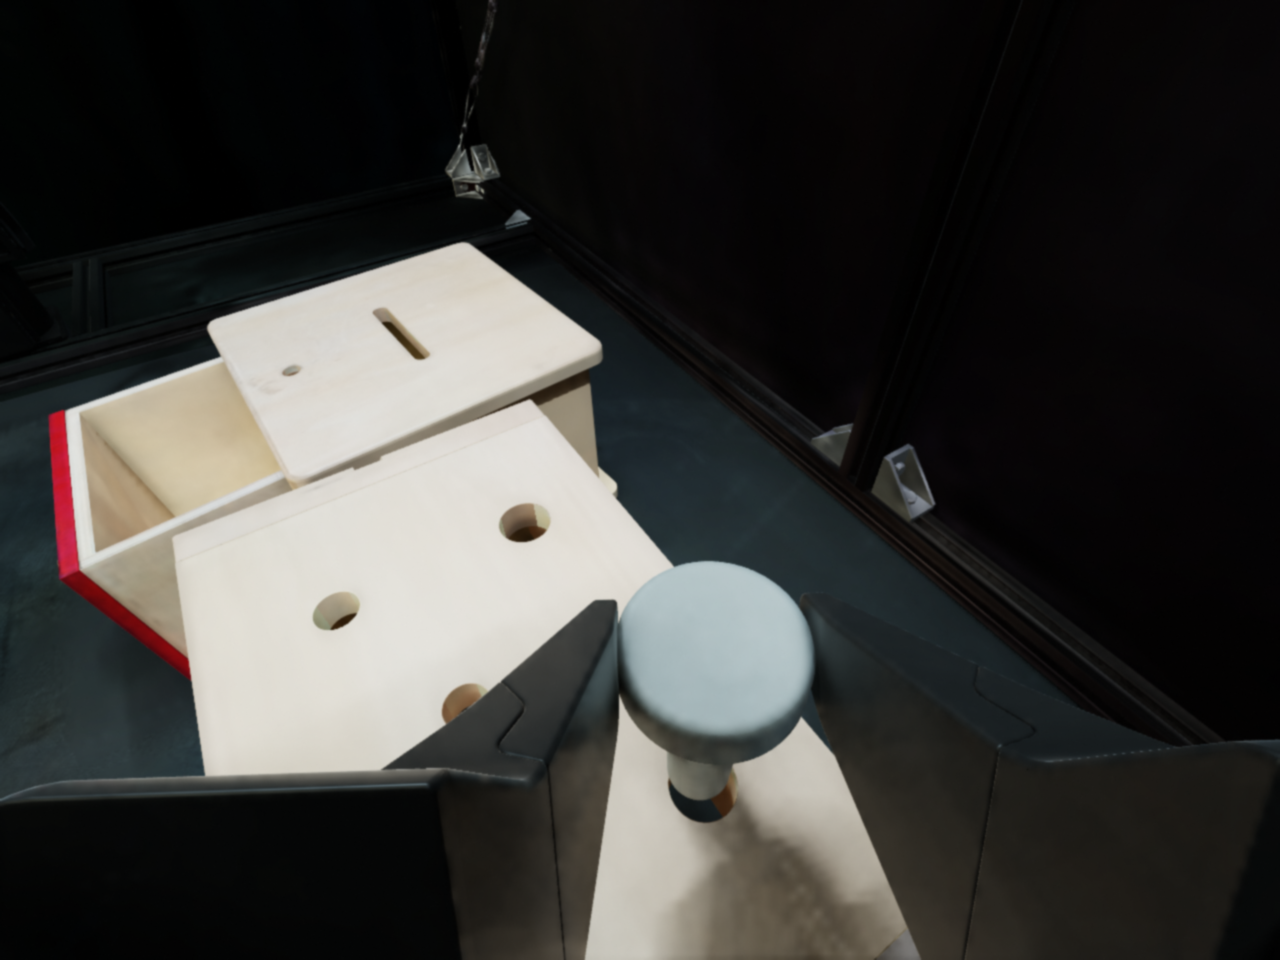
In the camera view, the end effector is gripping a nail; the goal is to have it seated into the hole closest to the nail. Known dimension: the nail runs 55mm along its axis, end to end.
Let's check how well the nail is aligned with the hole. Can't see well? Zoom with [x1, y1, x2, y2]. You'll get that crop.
[550, 650, 790, 890]
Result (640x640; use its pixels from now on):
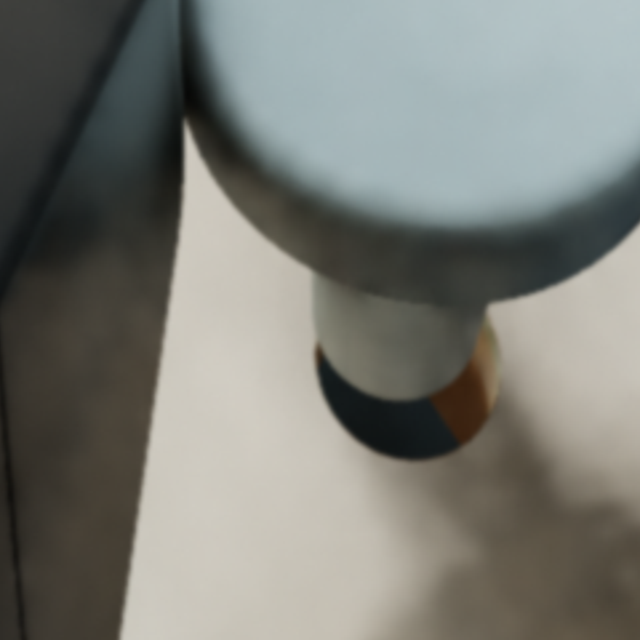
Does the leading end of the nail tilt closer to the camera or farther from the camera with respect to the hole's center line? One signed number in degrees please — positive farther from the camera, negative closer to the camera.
-1
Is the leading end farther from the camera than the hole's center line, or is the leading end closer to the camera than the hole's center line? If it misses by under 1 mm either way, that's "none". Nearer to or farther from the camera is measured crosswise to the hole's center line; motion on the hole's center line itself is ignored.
farther
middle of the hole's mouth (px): (408, 358)
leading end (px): (395, 313)
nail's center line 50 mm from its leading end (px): (434, 8)
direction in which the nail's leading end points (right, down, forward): [0.02, 0.71, 0.70]
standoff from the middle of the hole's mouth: 0.53 cm
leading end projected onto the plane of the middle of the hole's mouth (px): (392, 335)
